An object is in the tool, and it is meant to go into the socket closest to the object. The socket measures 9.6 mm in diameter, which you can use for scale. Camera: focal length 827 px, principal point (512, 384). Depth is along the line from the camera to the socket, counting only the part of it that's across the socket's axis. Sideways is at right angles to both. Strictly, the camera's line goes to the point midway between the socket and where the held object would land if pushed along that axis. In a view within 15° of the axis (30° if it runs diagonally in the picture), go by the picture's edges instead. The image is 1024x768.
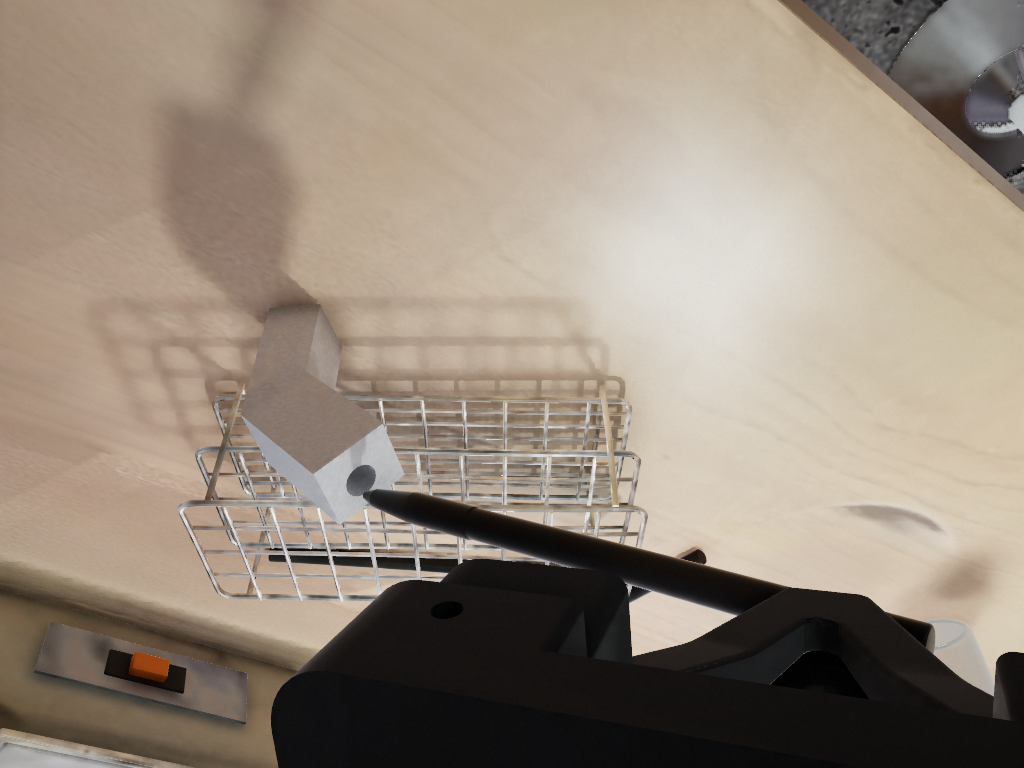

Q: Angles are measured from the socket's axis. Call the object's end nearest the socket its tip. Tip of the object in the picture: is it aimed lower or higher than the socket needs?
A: lower
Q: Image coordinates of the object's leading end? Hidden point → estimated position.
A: (364, 495)
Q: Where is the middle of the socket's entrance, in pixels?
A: (361, 480)
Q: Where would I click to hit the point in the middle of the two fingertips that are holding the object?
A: (826, 621)
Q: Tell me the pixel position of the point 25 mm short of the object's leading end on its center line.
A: (428, 512)
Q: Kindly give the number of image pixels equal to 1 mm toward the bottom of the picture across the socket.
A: 3.7
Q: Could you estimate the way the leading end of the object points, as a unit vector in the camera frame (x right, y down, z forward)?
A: [-0.76, -0.09, 0.64]
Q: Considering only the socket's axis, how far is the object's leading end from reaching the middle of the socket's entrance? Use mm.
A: 4.1 mm
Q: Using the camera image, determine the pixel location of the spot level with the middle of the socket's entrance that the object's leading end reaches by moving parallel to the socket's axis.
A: (356, 488)
